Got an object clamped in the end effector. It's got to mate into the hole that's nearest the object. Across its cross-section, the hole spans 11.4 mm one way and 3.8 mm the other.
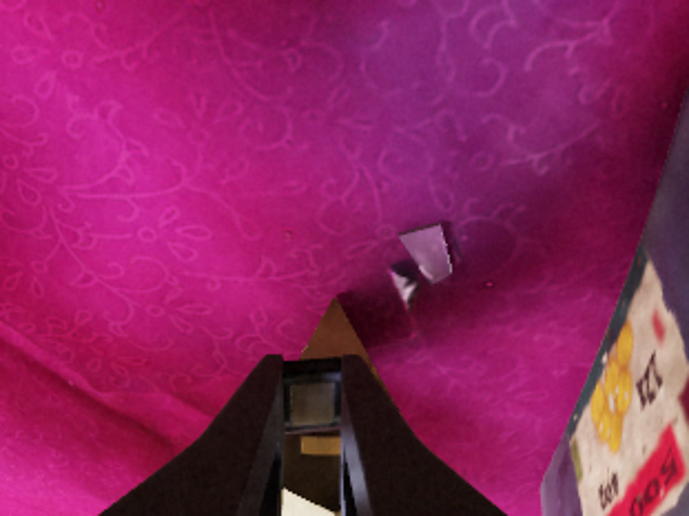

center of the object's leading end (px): (312, 426)
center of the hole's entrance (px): (334, 445)
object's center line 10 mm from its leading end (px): (311, 389)
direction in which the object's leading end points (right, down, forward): [0.01, 0.86, 0.50]
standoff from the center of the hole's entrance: 3 mm
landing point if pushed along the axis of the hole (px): (312, 436)

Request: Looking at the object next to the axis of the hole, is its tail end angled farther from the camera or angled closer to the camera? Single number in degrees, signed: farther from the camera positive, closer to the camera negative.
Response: +1

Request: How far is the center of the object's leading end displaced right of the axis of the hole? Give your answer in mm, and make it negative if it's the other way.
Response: -4

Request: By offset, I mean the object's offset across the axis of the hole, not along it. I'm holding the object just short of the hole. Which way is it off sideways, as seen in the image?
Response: Left.

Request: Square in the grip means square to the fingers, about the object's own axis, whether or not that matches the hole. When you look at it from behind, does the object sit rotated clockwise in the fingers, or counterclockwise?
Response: counterclockwise

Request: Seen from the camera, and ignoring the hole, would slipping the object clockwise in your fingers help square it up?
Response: Yes

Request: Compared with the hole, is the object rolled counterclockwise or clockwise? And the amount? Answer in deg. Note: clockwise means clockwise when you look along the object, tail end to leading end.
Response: 7 degrees counterclockwise

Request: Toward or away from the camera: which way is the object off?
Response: Away from the camera

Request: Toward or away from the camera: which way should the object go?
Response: Toward the camera
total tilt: 1 degree
